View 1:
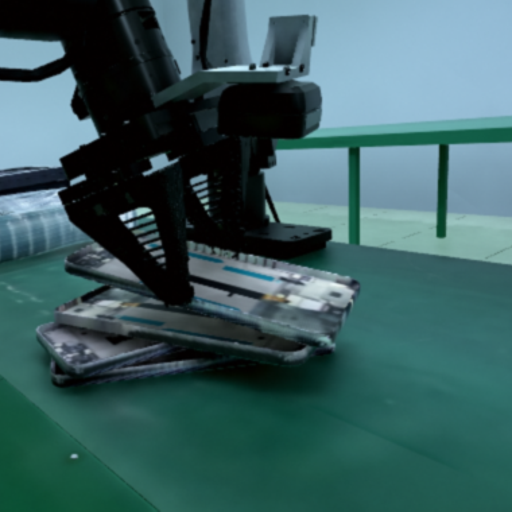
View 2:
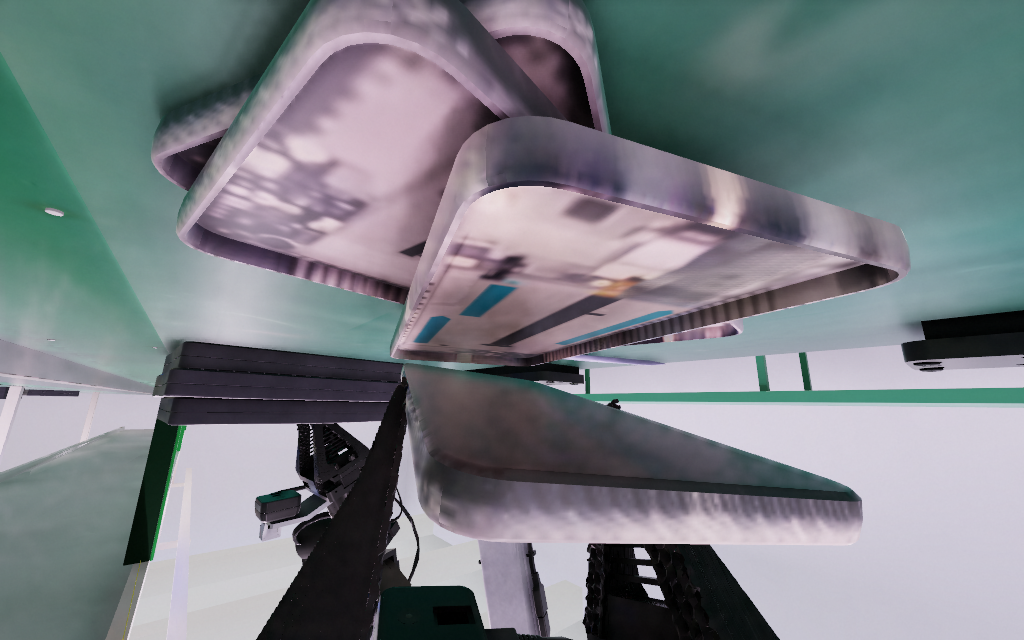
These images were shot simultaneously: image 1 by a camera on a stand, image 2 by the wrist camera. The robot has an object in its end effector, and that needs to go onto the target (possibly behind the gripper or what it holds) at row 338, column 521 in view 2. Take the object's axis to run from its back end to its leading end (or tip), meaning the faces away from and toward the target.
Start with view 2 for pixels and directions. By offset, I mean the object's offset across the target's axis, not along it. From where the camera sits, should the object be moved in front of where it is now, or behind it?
in front
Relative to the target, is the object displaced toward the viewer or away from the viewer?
Away from the viewer
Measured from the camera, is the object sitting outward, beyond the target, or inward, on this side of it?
Outward
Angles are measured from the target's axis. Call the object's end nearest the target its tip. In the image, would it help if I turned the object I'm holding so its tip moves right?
No
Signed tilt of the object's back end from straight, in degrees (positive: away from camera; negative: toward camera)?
+7.5°
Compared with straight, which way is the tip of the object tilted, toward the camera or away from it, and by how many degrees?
Toward the camera, 7.5°
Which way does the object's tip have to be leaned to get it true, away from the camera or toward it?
Away
